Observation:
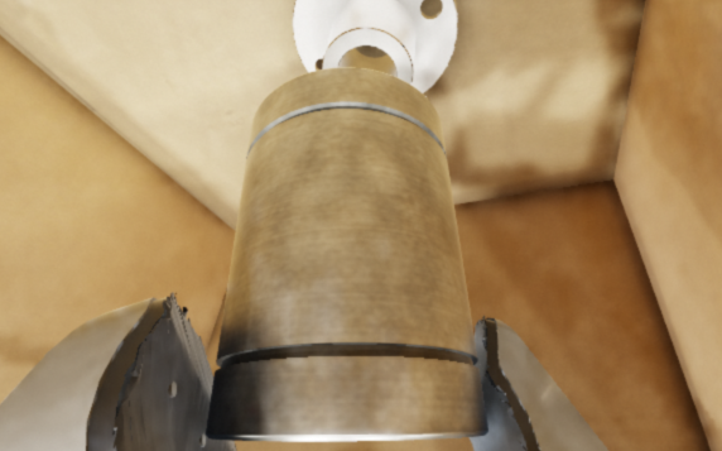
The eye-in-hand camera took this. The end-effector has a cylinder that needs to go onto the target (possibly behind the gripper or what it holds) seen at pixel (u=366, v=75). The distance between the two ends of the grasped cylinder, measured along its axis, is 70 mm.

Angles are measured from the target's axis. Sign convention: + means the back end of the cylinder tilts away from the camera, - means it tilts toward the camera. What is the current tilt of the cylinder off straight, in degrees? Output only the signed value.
+5
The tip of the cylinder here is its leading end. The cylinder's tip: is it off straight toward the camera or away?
Toward, by 5°.
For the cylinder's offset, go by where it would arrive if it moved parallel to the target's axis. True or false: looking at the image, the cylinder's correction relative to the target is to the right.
True
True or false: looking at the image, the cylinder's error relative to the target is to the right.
False
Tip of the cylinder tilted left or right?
Left
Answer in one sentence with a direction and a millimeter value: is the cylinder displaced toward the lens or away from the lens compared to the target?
It is displaced 3.3 mm away from the lens.
